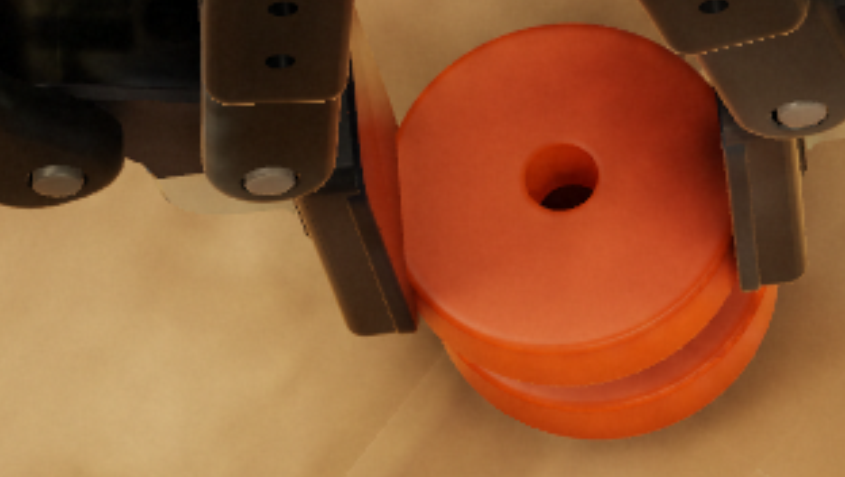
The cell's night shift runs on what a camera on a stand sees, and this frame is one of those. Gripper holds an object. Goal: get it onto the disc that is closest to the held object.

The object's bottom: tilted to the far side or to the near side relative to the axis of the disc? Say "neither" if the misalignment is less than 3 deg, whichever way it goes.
neither
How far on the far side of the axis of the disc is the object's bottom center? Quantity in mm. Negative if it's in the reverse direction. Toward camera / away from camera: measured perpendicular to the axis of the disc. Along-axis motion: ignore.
1.6
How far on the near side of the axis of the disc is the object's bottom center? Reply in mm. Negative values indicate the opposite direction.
-1.6
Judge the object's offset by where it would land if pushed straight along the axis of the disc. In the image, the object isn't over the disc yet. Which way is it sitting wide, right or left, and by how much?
Left, 1.7 mm
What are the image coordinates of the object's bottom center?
(572, 224)
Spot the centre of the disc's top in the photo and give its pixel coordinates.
(595, 242)
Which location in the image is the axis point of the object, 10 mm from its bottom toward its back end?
(562, 183)
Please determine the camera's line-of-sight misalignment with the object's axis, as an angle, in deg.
25 deg
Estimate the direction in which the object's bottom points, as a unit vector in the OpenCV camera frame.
[0.11, 0.40, 0.91]
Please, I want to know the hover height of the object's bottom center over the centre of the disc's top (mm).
2.5 mm
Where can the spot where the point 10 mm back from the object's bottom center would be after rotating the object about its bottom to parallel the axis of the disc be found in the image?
(561, 185)
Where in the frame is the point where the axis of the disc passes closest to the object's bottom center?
(592, 233)
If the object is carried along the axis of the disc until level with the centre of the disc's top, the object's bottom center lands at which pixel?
(575, 233)
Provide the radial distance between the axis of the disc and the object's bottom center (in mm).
2.3 mm
